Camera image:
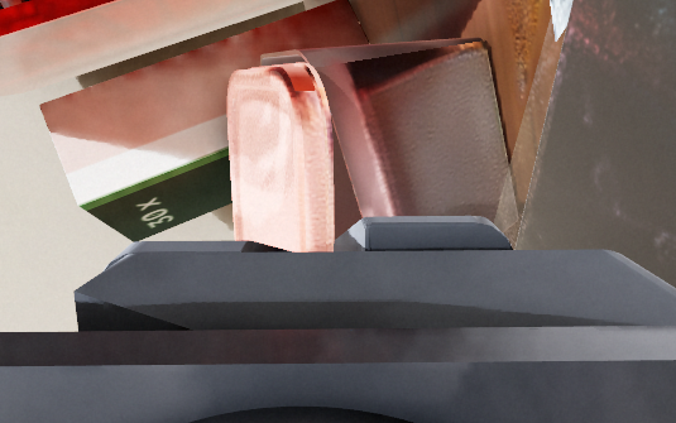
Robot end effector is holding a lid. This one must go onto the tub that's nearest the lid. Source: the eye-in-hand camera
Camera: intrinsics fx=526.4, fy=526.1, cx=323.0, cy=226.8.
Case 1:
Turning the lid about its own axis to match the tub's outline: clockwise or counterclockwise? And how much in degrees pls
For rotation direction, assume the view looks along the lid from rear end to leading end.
1° clockwise

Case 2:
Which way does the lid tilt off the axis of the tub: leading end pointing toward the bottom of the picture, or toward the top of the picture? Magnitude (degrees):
16° down

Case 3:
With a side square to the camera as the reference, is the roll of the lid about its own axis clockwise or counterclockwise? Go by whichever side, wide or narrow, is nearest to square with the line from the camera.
Clockwise

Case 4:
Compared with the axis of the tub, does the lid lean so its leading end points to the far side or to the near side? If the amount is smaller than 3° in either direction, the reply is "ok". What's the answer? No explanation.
Far side

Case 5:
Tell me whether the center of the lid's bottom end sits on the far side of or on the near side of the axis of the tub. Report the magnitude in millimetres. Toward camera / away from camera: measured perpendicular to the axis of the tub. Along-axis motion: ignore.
Hard to tell from this view: somewhere between 12 mm to the near side and 0 mm. A closer look or another angle would help.

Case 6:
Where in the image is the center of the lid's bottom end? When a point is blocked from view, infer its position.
(281, 214)

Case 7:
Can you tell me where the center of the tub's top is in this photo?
(317, 178)

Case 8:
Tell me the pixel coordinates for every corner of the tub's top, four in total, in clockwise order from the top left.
(254, 54), (311, 45), (402, 344), (321, 247)

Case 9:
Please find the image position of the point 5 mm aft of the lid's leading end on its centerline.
(268, 215)

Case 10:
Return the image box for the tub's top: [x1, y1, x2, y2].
[254, 45, 402, 344]

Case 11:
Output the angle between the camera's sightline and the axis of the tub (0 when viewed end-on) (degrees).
80

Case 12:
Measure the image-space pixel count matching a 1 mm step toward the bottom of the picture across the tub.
2.6

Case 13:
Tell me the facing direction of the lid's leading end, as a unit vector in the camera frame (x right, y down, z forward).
[0.94, -0.10, 0.32]

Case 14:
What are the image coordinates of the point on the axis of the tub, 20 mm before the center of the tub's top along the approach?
(269, 197)

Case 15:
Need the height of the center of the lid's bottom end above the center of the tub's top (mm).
19

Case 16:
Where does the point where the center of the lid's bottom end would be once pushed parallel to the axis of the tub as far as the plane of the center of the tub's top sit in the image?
(327, 195)

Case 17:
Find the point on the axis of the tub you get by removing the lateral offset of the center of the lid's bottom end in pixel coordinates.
(272, 196)
